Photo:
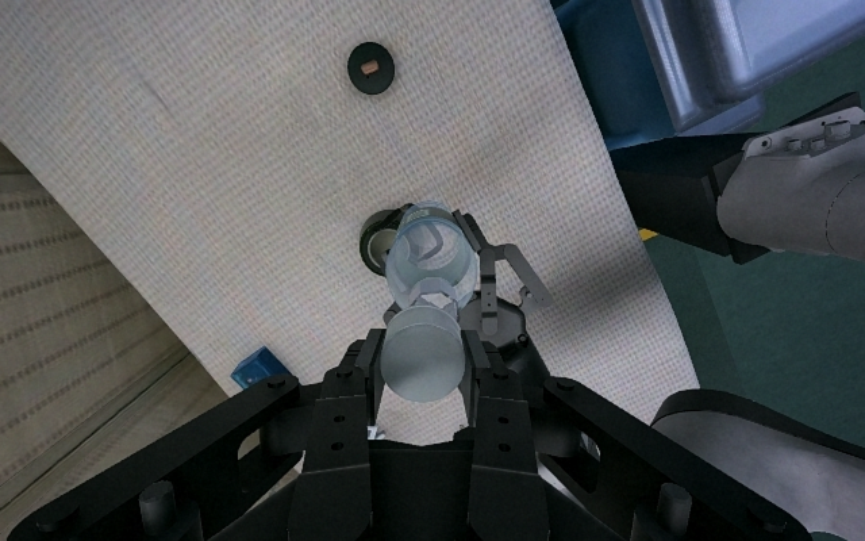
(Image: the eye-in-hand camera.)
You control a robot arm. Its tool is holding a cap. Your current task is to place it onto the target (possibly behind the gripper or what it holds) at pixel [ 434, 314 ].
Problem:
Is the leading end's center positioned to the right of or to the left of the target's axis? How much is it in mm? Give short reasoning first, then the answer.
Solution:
Leading end at (423, 342), target at (434, 314)
Gap along the axis ≈ 28.2 mm
Pushed straight on, it lands at (423, 314)
Its miss has a component of 10.7 px left
Scale that way ≈ 1.99 px/mm
Offset = 10.7 / 1.99 = 5.4 mm
Final answer: 5.4 mm left
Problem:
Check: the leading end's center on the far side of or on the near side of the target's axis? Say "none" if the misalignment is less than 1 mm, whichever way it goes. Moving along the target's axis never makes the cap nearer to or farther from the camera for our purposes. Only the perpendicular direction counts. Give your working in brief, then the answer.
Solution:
Leading end at (423, 342), target at (434, 314)
Gap along the axis ≈ 28.2 mm
Pushed straight on, it lands at (423, 314)
Its miss has a component of 0.7 px to the near side
Scale that way ≈ 1.81 px/mm
Offset = 0.7 / 1.81 = 0.4 mm
Final answer: none
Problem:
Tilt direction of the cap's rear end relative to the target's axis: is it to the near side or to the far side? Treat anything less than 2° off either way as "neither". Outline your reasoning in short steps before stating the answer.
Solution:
Leading end at (423, 342)
20 mm back along its center line: (422, 363)
If it were straight, that would be at (422, 369)
The difference has a component of 5.9 px to the near side
At about 2.31 px/mm, that's 5.9 / 2.31 = 2.6 mm
Its rear end leans asin(2.6 / 20) = 7° that way, so its leading end points to the far side
Final answer: near side
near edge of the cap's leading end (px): (422, 304)
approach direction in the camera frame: [-0.02, -0.31, 0.95]
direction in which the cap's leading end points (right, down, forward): [-0.02, -0.19, 0.98]
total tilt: 7°
